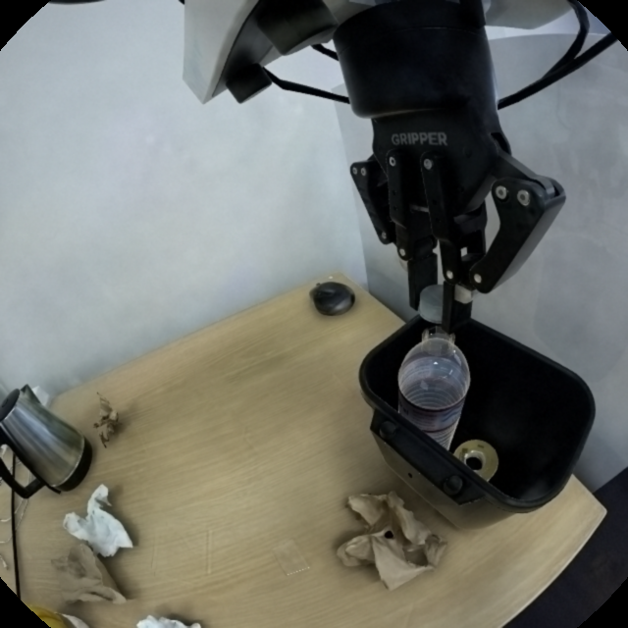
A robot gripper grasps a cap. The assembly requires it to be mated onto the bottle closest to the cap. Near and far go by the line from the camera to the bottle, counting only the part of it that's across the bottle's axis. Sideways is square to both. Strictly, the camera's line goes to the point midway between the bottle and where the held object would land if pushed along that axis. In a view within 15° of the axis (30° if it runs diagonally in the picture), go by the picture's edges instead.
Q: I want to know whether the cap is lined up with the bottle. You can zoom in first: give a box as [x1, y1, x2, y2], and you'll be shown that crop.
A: [390, 280, 490, 380]
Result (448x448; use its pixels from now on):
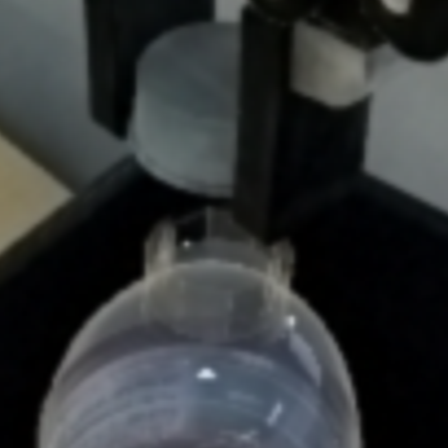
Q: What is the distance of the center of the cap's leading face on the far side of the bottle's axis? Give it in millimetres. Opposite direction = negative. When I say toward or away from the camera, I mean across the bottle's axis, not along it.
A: -6.4
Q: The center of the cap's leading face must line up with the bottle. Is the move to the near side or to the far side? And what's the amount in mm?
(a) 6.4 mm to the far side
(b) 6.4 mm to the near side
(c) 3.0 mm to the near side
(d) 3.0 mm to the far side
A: a
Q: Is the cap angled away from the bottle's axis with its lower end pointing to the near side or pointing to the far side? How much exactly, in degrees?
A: 0°
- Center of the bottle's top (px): [219, 250]
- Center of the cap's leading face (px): [224, 135]
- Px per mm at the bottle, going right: 5.8
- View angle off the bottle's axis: 48°
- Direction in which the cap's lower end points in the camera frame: [0.21, 0.79, 0.57]
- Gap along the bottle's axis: 28.5 mm
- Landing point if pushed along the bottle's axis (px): [214, 276]
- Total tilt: 0°
